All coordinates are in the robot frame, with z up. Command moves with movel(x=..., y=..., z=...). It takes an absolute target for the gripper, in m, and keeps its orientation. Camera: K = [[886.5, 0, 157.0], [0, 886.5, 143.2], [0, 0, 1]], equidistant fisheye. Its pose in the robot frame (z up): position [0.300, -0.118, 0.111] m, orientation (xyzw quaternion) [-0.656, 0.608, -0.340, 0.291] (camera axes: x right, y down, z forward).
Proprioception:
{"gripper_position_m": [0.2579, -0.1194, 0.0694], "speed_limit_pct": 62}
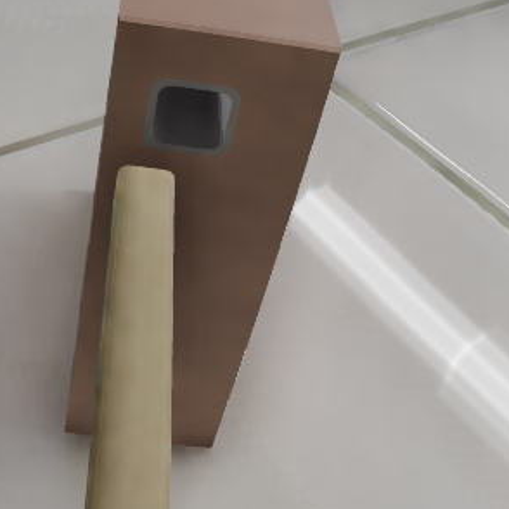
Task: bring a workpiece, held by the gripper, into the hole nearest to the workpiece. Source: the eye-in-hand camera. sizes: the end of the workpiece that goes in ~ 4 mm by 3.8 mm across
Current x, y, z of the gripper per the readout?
[0.2579, -0.1194, 0.0694]
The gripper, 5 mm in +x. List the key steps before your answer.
Now at [0.2579, -0.1194, 0.0694]
Move by [0.0050, 0.0000, 0.0000]
x: 0.2579 + 0.0050 = 0.2629
y: -0.1194 + 0.0000 = -0.1194
z: 0.0694 + 0.0000 = 0.0694
Answer: movel(x=0.2629, y=-0.1194, z=0.0694)
